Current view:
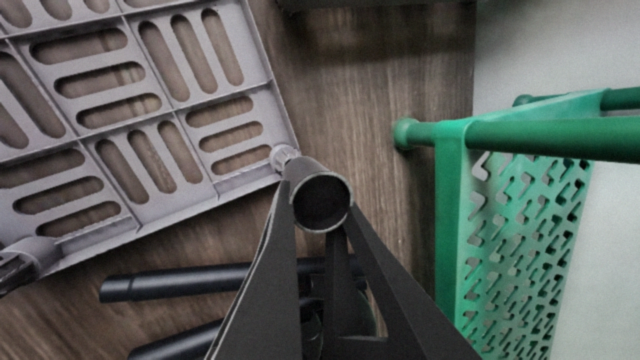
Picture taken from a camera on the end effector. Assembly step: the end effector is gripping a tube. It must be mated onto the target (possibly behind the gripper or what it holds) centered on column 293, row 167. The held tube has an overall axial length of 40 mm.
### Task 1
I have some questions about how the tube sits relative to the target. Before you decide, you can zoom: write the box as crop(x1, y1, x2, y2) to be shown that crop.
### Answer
crop(260, 130, 360, 230)
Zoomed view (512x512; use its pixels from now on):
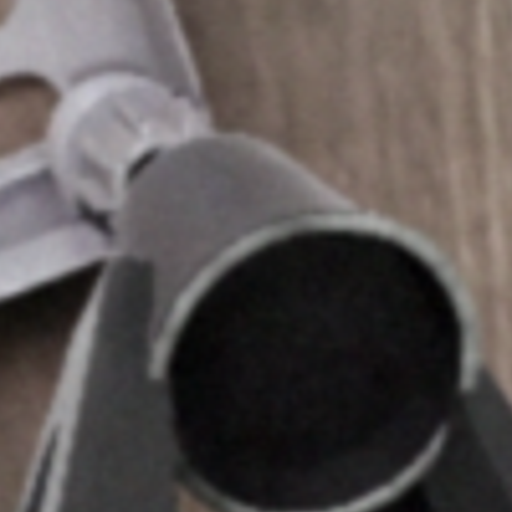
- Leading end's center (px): [215, 228]
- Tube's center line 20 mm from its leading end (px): [259, 291]
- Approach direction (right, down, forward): [-0.32, -0.23, 0.92]
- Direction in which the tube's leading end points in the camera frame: [-0.29, -0.32, 0.90]
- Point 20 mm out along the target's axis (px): [203, 219]
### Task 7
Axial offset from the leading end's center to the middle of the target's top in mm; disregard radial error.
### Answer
Unclear at this size: probably 19 to 34 mm. A closer look would settle it.
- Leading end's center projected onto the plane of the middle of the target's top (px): [170, 190]
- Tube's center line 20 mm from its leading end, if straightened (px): [265, 271]
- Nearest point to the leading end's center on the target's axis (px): [212, 227]
